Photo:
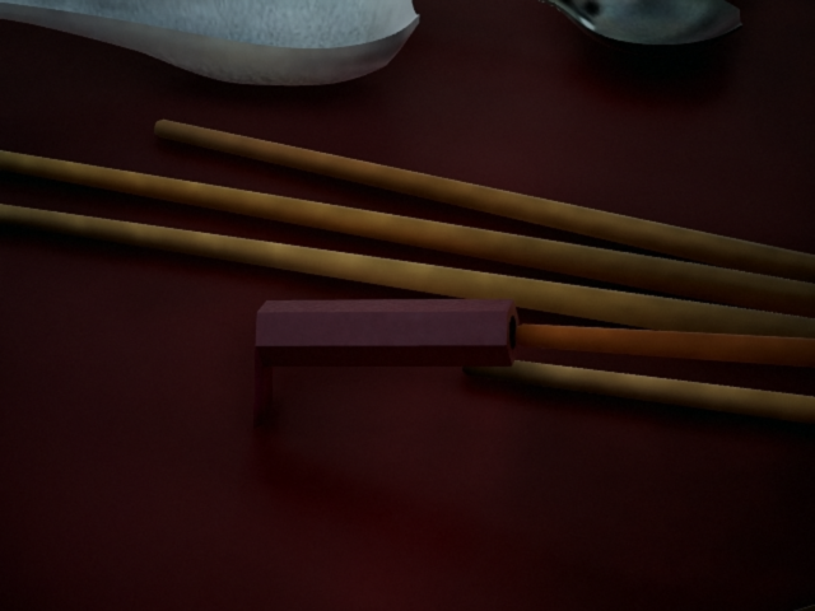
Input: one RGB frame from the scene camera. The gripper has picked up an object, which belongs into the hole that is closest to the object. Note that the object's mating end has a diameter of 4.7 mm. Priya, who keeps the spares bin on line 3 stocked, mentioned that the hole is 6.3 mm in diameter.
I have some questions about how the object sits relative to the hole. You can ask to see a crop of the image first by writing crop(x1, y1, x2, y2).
crop(460, 240, 670, 450)
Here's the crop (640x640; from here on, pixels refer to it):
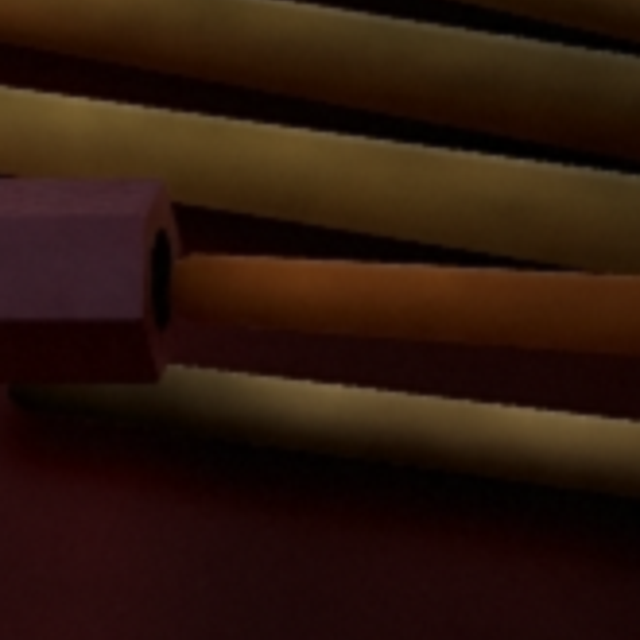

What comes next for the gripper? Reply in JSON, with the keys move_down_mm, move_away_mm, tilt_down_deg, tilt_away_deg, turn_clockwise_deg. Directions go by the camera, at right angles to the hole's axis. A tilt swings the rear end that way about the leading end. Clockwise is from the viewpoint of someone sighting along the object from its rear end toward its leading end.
{"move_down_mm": -0.5, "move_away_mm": -0.4, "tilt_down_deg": -4, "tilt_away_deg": 2, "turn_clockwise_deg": 0}
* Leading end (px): [174, 287]
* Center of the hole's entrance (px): [161, 280]
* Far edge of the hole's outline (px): [172, 280]
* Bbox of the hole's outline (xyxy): [151, 227, 172, 333]
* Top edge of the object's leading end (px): [176, 252]
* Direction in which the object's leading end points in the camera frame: [-0.96, -0.06, 0.27]

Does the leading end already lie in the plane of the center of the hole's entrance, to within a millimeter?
Yes
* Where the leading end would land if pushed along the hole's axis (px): [163, 287]
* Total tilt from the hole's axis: 4°
